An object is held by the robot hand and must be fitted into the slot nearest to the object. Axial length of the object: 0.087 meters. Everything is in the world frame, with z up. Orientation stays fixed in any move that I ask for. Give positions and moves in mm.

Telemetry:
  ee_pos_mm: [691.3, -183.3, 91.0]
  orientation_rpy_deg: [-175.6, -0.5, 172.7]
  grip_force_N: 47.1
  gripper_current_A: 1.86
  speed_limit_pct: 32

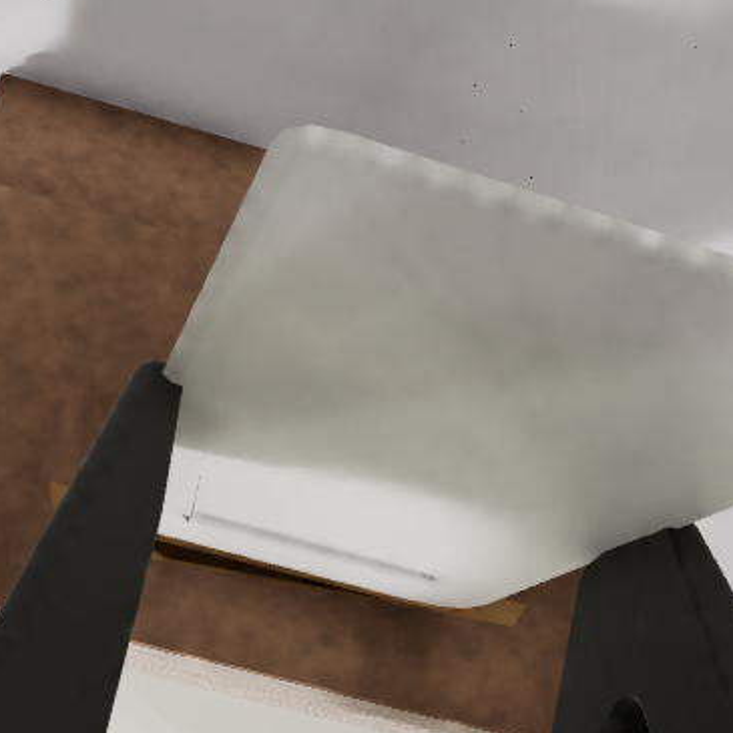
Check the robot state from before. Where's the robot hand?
[691.3, -183.3, 91.0]
